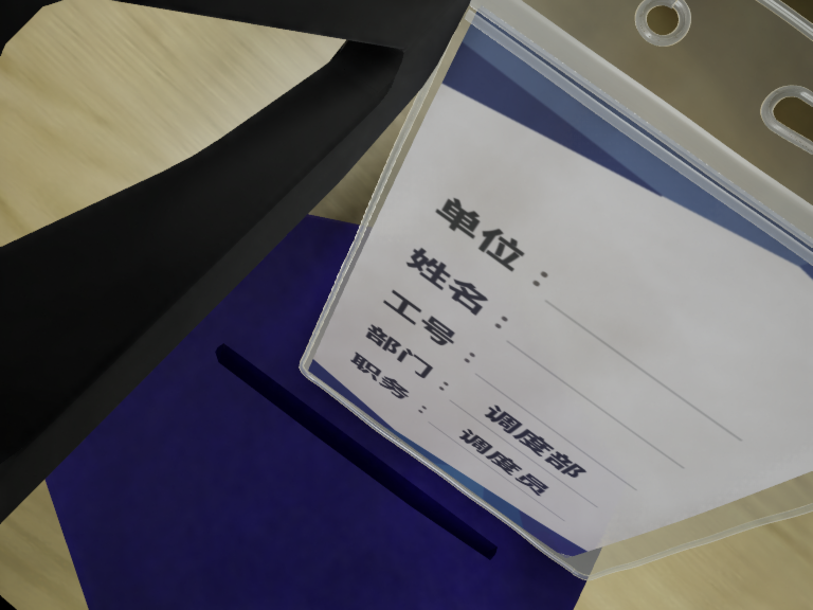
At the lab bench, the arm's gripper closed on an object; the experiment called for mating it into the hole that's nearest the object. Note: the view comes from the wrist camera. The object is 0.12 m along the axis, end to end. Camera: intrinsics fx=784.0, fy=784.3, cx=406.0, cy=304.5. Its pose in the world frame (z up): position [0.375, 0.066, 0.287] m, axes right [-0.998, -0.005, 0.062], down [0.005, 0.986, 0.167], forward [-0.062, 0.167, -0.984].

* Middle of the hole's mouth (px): [354, 452]
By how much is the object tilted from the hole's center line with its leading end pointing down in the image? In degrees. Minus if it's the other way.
1.0
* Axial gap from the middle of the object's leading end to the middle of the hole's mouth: 14.3 mm
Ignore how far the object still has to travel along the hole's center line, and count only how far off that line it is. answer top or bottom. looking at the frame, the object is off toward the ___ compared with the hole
bottom
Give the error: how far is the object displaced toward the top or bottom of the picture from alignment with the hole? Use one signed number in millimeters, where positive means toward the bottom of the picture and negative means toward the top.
+7.4 mm
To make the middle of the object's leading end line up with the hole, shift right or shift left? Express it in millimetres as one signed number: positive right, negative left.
-15.2
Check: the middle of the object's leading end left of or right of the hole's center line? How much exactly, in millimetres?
15.2 mm right
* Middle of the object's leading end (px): [438, 474]
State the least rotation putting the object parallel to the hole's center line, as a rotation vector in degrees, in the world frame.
[-1, 0, 0]
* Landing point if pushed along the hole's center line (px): [418, 489]
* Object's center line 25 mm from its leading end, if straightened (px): [482, 441]
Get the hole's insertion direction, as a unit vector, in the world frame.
[0.24, 0.57, -0.79]
